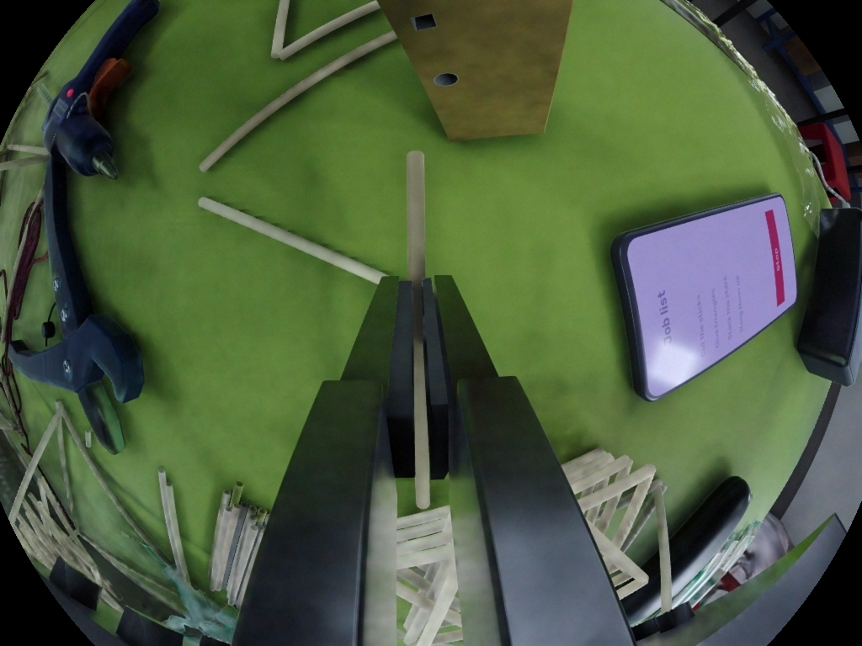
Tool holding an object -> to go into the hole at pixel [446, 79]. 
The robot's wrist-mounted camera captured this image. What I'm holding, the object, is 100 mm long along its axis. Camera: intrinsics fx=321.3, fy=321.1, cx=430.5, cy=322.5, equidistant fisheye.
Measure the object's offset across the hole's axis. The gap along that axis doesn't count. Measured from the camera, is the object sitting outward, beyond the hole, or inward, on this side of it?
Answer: Outward

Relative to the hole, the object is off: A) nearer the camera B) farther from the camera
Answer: B

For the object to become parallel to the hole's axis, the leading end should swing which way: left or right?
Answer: Left

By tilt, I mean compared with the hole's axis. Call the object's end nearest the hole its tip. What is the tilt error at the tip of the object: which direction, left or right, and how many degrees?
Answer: Right, 5°

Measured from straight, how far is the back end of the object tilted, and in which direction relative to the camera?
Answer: 3°, away from the camera

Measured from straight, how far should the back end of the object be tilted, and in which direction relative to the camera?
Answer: 3°, toward the camera

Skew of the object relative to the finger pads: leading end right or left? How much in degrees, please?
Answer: 0°
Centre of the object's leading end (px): (415, 152)
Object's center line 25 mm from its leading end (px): (416, 253)
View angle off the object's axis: 71°
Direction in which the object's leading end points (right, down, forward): [-0.01, -0.98, -0.19]
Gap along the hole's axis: 18.4 mm
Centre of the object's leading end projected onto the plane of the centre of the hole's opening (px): (409, 91)
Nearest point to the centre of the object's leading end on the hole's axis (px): (455, 142)
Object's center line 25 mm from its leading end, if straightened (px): (425, 252)
